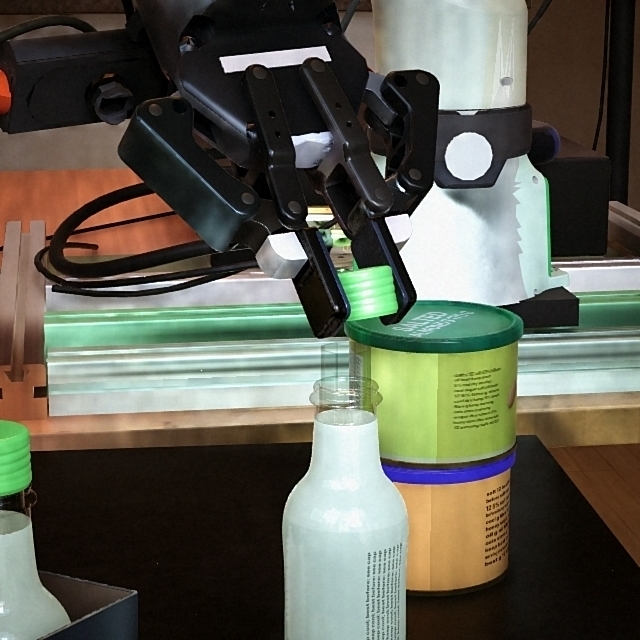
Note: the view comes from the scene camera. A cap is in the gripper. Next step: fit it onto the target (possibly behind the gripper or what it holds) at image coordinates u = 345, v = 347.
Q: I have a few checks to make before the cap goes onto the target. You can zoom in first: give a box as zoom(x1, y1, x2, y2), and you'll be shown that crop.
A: zoom(290, 250, 430, 390)
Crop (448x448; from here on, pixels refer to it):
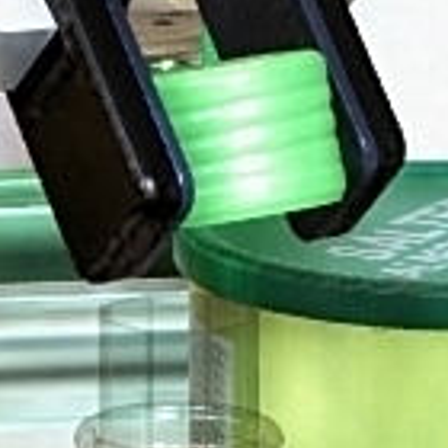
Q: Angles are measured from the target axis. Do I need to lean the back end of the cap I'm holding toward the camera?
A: Yes.
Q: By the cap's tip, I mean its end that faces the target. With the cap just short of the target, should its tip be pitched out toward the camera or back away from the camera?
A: Back away from the camera
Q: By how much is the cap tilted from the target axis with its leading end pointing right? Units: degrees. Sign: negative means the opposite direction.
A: 9
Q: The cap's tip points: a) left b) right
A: b
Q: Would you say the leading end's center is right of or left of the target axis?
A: right
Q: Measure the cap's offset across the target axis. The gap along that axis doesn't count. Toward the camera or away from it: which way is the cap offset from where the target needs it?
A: Toward
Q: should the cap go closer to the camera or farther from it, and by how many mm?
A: farther from the camera, 6.7 mm
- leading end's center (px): (240, 214)
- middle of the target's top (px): (178, 313)
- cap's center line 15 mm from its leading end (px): (220, 87)
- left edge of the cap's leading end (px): (132, 231)
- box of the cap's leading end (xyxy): [132, 196, 348, 232]
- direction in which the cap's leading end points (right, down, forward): [0.16, 0.99, 0.05]
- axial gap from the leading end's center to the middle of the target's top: 13.6 mm
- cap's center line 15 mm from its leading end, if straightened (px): (241, 88)
